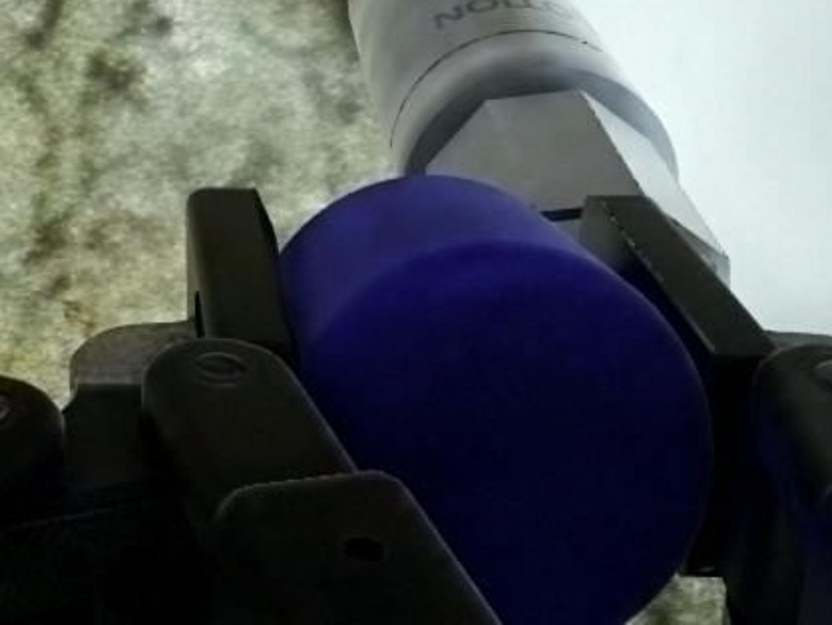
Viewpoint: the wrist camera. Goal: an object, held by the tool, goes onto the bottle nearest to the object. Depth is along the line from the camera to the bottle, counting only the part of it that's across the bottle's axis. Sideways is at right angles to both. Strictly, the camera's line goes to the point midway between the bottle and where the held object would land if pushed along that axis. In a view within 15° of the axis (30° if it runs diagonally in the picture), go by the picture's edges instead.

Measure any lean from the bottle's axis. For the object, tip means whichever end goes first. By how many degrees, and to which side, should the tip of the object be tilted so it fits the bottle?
8° to the right
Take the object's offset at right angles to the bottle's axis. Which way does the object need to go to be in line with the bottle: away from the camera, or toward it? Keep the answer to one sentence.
It needs to go away from the camera.
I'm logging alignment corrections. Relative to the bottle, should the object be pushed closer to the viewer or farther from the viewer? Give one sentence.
It should be pushed farther from the viewer.
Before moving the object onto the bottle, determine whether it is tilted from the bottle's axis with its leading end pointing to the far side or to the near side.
Far side
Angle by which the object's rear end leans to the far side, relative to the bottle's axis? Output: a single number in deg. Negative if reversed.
-12
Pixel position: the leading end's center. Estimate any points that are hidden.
[426, 350]
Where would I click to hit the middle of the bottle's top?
[599, 322]
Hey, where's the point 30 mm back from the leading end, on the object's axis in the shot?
[496, 453]
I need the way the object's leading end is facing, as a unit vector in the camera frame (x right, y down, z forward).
[0.01, -0.10, 1.00]
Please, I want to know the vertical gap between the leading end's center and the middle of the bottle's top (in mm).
14.8 mm
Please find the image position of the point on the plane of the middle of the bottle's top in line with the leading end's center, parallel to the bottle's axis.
[407, 281]
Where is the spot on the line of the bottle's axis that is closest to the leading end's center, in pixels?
[634, 395]
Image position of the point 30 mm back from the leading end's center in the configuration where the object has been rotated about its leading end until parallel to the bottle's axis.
[476, 535]
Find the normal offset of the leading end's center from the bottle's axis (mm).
21.7 mm
